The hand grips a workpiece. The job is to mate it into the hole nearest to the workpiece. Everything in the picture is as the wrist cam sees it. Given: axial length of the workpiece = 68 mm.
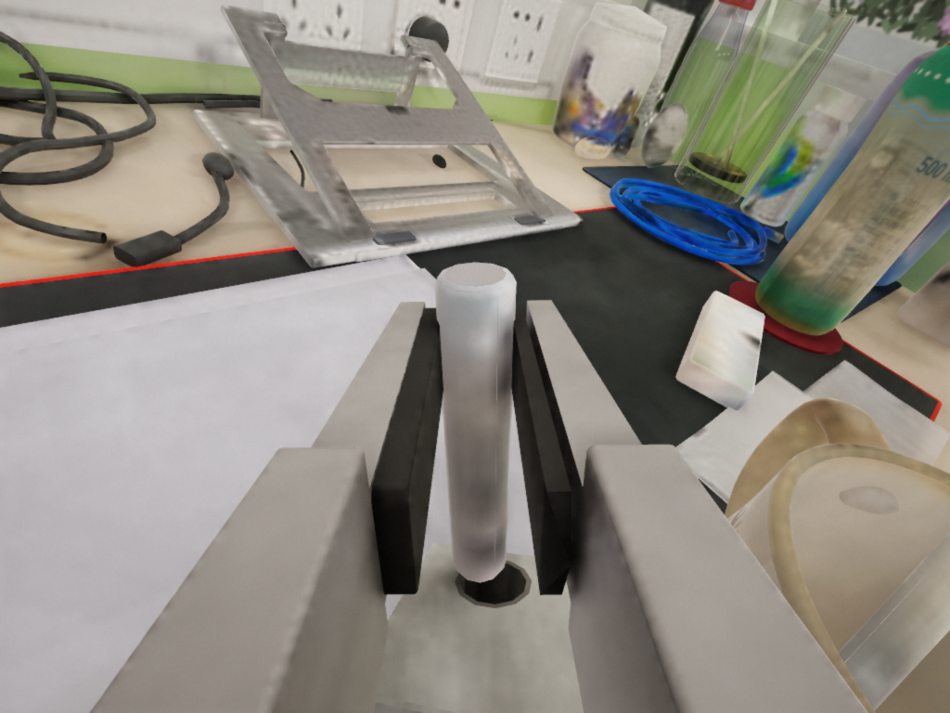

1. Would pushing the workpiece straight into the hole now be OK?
Not yet. Tilt the workpiece's tail end 21.9° to the far side, pivoting on its leading end. Shift the workpiece 3.0 mm right. Then push it straight in.
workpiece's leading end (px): [479, 560]
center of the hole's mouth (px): [493, 581]
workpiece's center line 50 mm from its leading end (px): [476, 373]
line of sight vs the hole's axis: 54.3°
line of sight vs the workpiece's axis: 34.5°
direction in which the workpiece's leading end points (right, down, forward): [0.01, 0.84, 0.54]
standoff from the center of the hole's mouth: 5.0 mm
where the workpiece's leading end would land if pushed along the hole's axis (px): [479, 580]
